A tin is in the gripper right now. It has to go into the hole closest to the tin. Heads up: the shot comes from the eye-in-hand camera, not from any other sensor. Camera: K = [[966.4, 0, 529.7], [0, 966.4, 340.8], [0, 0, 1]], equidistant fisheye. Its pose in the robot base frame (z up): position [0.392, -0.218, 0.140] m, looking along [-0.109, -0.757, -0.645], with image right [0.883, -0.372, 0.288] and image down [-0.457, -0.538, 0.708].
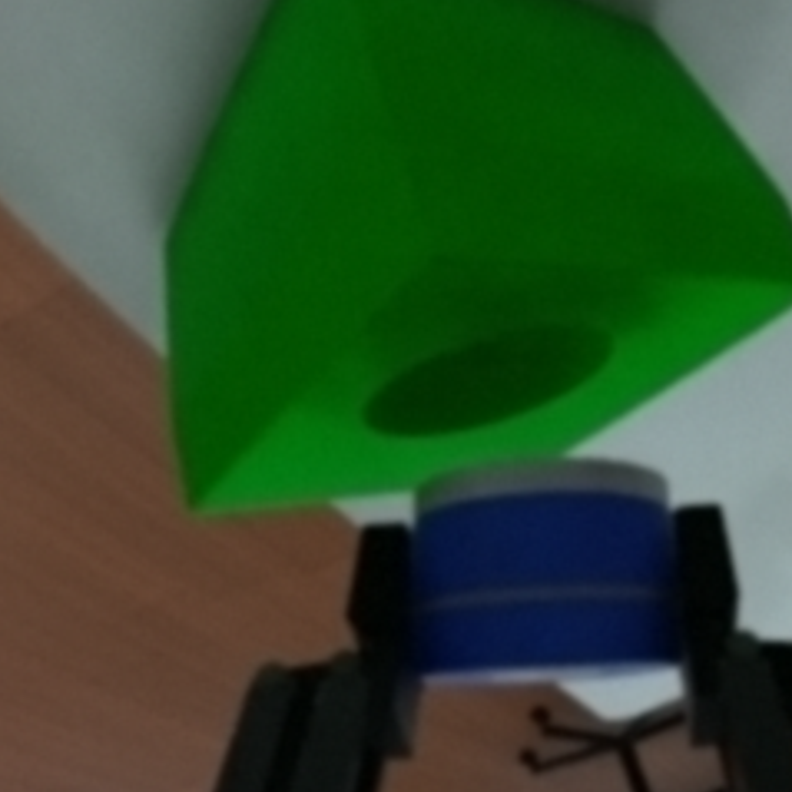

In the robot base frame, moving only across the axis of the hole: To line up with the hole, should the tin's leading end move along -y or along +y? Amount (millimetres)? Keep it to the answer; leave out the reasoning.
-y, 10.9 mm

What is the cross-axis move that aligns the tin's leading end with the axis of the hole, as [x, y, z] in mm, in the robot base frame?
[-5.1, -10.9, -4.4]

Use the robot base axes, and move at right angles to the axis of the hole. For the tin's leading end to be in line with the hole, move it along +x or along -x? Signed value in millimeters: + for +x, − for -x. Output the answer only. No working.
-5.1

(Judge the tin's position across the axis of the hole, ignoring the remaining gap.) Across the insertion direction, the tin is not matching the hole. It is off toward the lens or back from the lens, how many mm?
Toward the lens, 12.6 mm.

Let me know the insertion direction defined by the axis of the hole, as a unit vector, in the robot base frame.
[0.11, 0.33, -0.94]

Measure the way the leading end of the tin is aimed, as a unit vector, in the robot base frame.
[0.34, 0.21, -0.92]

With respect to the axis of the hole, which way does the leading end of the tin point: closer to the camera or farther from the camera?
Farther

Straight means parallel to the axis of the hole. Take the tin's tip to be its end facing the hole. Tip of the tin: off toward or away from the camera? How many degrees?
Away, 3°

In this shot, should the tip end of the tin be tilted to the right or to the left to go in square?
It should be tilted to the left.
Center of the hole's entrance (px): [489, 386]
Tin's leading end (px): [540, 492]
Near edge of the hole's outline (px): [474, 341]
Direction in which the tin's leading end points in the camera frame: [-0.04, -0.92, 0.39]
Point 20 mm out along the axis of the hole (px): [525, 499]
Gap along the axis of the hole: 22.3 mm
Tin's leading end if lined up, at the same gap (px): [529, 512]
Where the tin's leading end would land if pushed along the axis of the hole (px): [497, 356]
